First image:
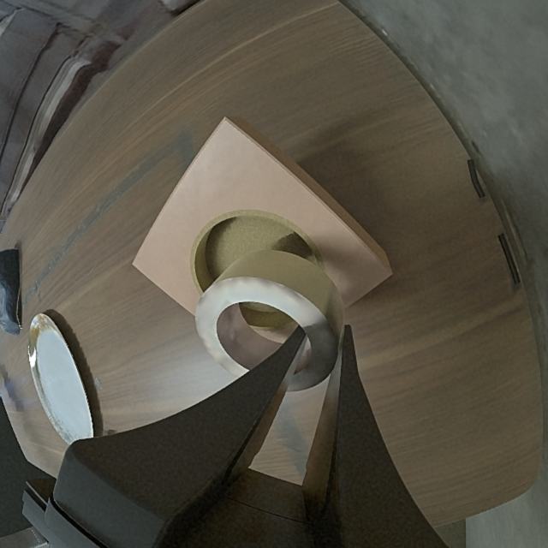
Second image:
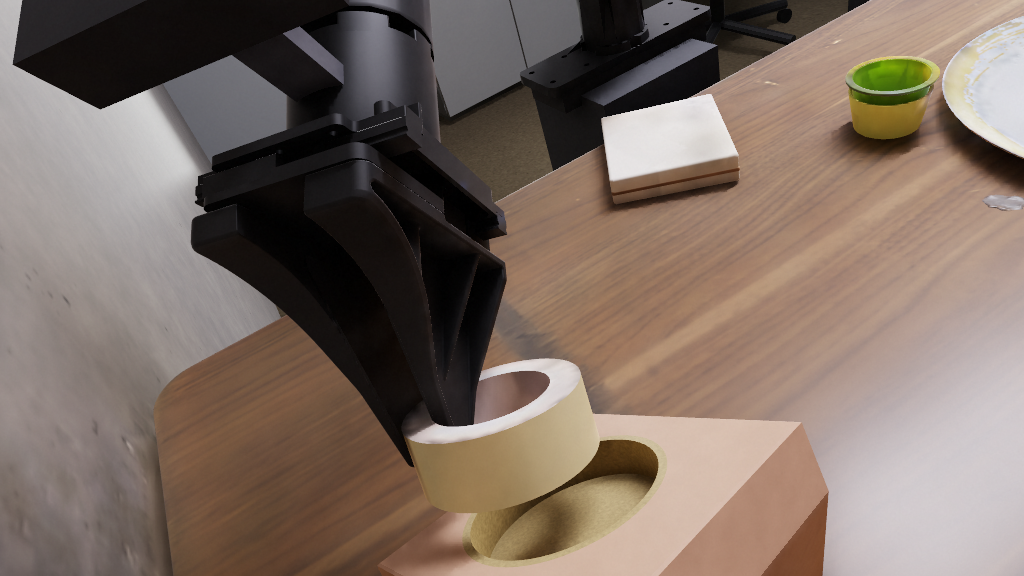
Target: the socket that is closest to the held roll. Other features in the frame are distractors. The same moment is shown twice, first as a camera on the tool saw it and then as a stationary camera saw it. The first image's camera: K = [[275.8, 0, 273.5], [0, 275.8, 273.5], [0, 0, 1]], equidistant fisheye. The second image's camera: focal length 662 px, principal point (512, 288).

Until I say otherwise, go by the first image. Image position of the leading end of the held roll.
(278, 310)
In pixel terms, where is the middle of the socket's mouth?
(254, 277)
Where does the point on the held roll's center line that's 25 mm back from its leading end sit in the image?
(262, 341)
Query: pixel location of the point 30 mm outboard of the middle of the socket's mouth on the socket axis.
(239, 310)
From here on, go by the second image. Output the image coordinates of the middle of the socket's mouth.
(562, 493)
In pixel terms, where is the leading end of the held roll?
(511, 459)
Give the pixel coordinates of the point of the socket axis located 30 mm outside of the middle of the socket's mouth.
(529, 421)
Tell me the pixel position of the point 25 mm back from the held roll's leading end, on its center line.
(491, 399)
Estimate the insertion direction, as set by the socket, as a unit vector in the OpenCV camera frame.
[0.40, 0.91, 0.13]
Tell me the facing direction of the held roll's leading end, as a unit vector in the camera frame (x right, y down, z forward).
[0.29, 0.94, 0.19]
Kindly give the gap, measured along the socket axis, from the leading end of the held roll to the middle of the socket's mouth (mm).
14.6 mm
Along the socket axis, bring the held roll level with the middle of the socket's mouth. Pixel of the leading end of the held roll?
(526, 492)
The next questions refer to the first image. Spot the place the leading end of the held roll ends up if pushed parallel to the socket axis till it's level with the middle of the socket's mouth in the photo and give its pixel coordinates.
(282, 295)
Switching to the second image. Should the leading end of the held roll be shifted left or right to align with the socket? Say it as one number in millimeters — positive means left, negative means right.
-12.0
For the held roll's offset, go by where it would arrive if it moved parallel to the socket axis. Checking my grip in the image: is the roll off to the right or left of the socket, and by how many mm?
Left, 12.0 mm
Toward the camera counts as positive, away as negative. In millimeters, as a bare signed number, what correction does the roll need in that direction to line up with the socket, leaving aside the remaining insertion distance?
14.8
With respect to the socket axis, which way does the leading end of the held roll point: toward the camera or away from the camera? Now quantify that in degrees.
Away, 4.0°
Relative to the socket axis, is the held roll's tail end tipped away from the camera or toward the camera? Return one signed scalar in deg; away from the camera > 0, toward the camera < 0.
-4.0
